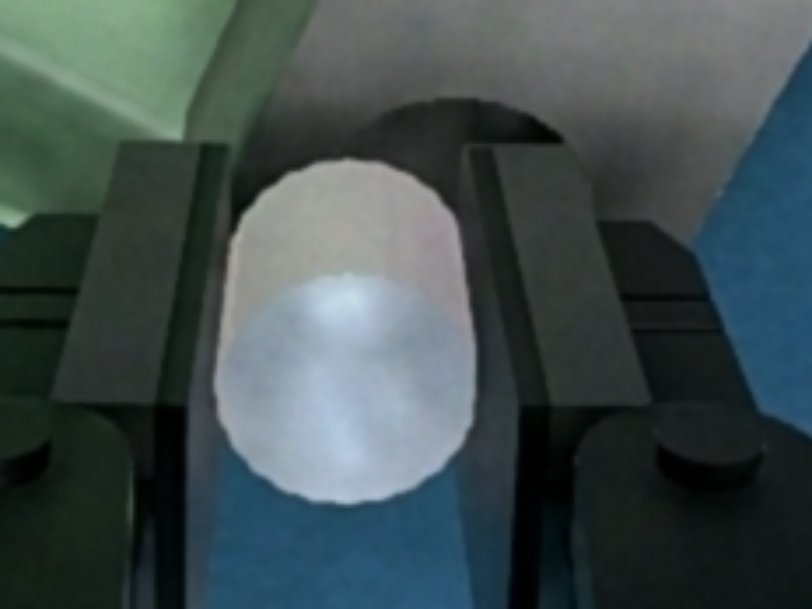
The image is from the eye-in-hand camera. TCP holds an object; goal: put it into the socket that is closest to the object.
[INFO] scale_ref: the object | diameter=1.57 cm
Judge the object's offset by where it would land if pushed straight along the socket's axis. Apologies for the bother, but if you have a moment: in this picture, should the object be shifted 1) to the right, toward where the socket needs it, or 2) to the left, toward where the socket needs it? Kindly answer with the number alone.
1
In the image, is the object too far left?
Yes
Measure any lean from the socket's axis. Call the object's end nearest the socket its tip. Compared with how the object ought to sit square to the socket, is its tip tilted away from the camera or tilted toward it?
Away from the camera
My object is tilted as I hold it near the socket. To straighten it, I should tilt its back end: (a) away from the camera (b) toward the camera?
a
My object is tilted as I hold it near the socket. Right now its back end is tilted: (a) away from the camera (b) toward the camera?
b
